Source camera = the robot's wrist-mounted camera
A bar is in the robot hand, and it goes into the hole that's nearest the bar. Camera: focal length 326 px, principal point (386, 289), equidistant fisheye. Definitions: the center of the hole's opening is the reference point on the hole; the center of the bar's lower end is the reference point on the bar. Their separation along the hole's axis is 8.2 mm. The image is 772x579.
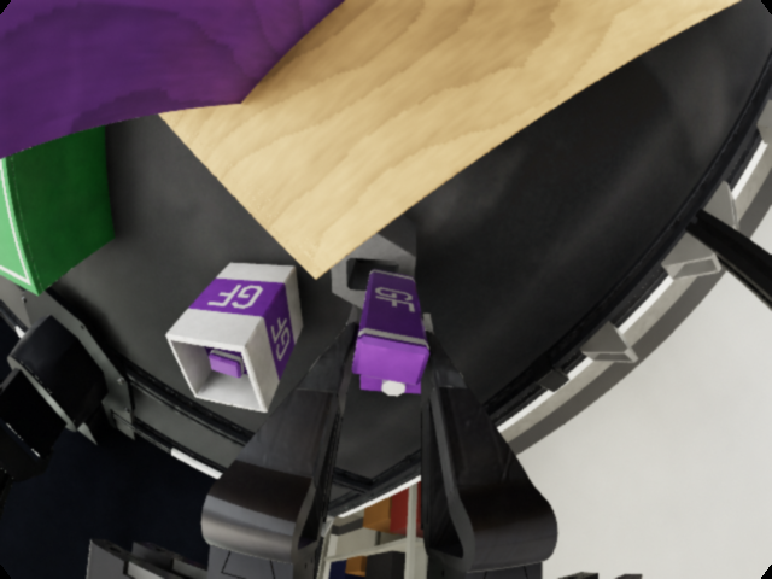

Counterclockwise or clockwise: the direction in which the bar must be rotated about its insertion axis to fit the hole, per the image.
counterclockwise

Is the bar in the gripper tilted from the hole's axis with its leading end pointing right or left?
Left

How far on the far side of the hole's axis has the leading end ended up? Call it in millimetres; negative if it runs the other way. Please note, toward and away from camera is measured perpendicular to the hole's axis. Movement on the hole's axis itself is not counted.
-1.7

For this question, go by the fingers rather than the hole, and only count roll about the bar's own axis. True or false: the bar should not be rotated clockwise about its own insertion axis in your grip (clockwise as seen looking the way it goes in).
True

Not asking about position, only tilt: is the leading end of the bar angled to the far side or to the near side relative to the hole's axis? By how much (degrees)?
Far side, 12 degrees

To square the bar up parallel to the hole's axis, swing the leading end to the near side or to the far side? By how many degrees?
Near side, 12 degrees

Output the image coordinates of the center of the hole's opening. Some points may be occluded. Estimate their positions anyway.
(372, 275)

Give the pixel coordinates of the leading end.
(390, 284)

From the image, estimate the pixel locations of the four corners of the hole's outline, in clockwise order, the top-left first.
(346, 257), (399, 261), (396, 293), (347, 289)

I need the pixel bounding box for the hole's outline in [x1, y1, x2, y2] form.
[346, 257, 399, 293]

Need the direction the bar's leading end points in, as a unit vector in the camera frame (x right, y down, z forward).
[0.01, -0.35, 0.94]

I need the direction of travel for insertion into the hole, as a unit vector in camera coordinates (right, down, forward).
[0.07, -0.53, 0.85]

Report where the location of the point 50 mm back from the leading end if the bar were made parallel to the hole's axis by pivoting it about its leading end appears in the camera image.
(380, 363)

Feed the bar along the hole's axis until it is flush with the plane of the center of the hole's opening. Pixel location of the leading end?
(391, 275)
